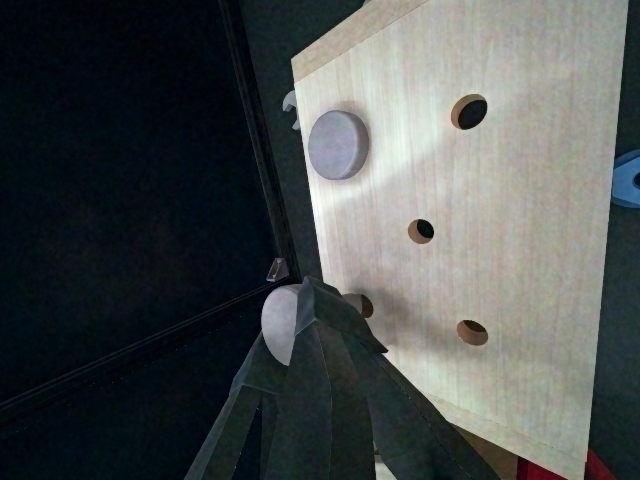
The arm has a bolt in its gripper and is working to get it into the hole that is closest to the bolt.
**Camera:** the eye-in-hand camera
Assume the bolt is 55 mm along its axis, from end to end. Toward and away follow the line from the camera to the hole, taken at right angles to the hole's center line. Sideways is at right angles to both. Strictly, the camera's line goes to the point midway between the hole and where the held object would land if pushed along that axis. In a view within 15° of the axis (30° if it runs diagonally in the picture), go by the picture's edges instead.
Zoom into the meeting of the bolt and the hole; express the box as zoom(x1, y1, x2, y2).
zoom(300, 250, 400, 350)
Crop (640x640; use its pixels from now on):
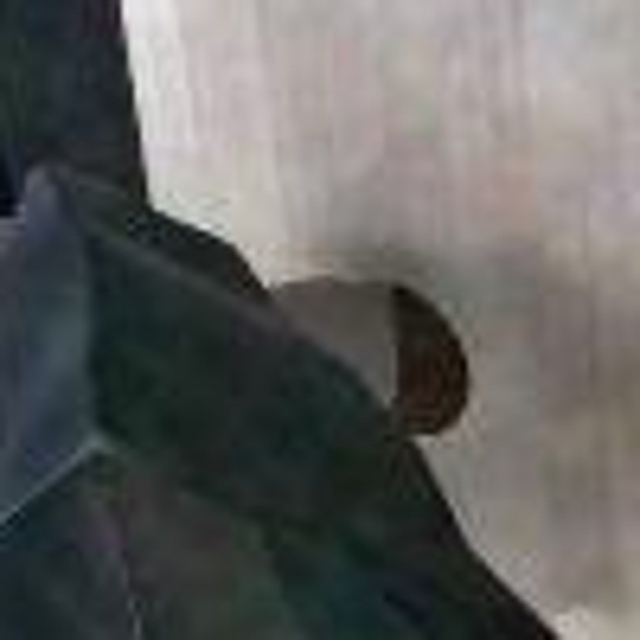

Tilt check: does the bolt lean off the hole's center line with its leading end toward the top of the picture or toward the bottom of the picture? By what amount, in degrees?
11 degrees down

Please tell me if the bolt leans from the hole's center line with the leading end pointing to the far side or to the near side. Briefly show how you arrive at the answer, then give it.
Leading end at (333, 353)
10 mm back along its center line: (274, 371)
If it were straight, that would be at (271, 401)
The difference has a component of 16.8 px to the near side
At about 7.55 px/mm, that's 16.8 / 7.55 = 2.2 mm
Its back end leans asin(2.2 / 10) = 13° that way, so its leading end points to the far side
=> Far side

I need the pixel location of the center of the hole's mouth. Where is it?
(396, 357)

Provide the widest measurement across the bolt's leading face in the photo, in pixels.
159

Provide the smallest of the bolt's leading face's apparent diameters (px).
126

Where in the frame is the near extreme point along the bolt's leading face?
(387, 314)

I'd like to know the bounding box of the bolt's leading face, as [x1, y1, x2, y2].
[270, 276, 401, 431]

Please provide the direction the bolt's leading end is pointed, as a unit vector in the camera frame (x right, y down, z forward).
[0.64, 0.05, 0.77]

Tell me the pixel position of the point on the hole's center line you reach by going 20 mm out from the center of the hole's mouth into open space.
(275, 456)

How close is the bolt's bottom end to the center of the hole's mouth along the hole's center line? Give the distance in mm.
6.6 mm

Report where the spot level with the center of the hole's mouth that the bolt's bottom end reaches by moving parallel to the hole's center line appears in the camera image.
(371, 323)

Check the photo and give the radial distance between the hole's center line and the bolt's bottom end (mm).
3.9
